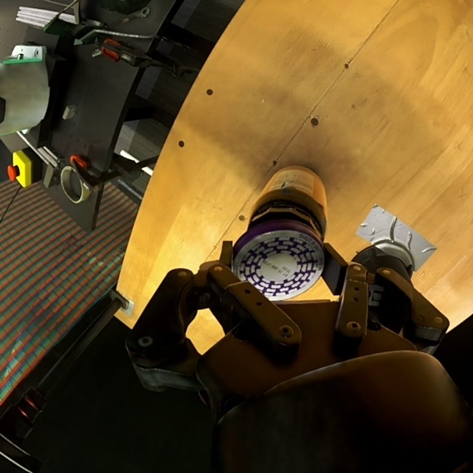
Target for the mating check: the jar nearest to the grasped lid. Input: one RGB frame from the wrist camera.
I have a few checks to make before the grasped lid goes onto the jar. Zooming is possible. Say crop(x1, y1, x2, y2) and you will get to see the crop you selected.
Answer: crop(220, 180, 380, 340)
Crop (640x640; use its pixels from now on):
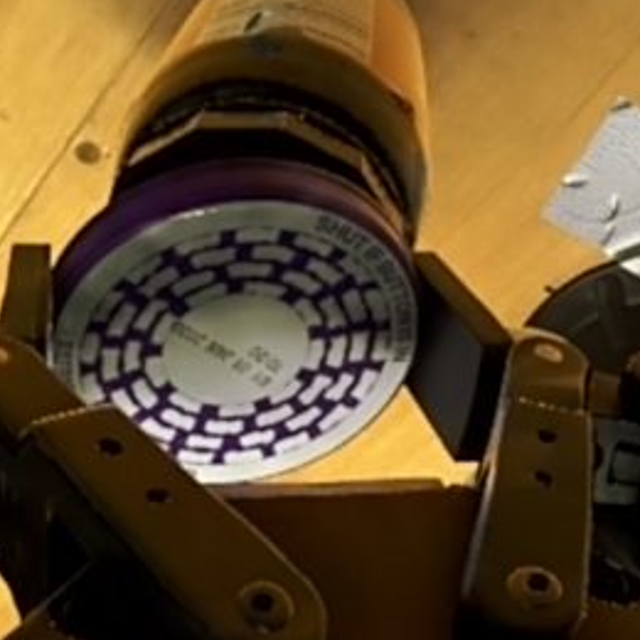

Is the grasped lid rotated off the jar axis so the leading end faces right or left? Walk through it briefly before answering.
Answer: Leading end at (230,324)
10 mm back along its center line: (238,362)
If it were straight, that would be at (220,358)
The difference has a component of 19.1 px right
At about 6.01 px/mm, that's 19.1 / 6.01 = 3.2 mm
Its back end leans asin(3.2 / 10) = 19° that way, so its leading end points left
Answer: Left

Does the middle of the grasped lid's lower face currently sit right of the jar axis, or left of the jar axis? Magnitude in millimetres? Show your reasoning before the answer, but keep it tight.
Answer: Leading end at (230,324), jar at (246,269)
Gap along the axis ≈ 19.1 mm
Pushed straight on, it lands at (246,268)
Its miss has a component of 1.1 px left
Scale that way ≈ 5.22 px/mm
Offset = 1.1 / 5.22 = 0.2 mm
Answer: Left, 0.2 mm
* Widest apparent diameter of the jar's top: 307 px
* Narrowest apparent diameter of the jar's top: 263 px
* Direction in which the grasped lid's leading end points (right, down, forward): [-0.01, -0.55, 0.83]
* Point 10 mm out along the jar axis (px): (238,298)
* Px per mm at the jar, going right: 5.2
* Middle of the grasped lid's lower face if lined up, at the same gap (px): (230,326)
